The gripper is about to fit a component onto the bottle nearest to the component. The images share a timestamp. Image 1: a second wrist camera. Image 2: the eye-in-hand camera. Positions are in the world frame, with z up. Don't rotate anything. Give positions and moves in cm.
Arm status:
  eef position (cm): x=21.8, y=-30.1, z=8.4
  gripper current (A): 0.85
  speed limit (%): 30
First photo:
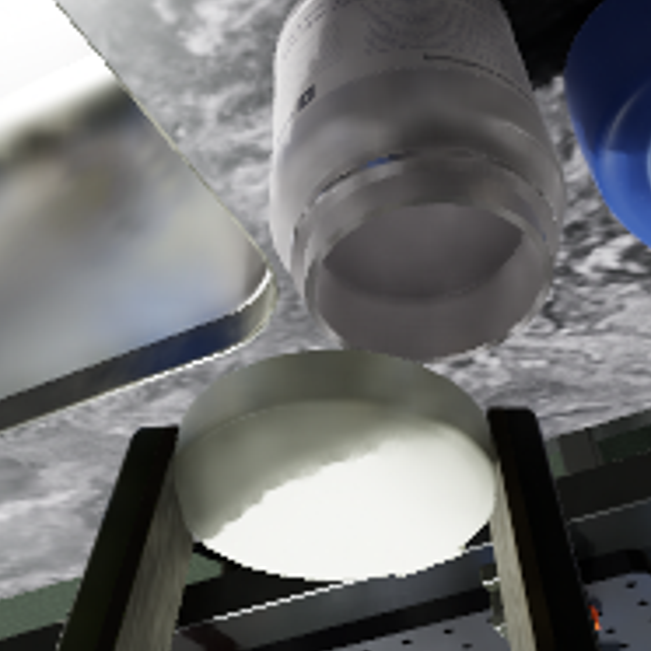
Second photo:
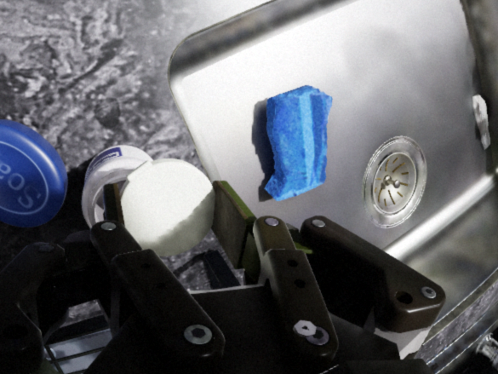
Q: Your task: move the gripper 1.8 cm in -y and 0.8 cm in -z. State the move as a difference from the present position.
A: x=0.0, y=-1.8, z=-0.8

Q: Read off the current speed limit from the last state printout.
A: 30%
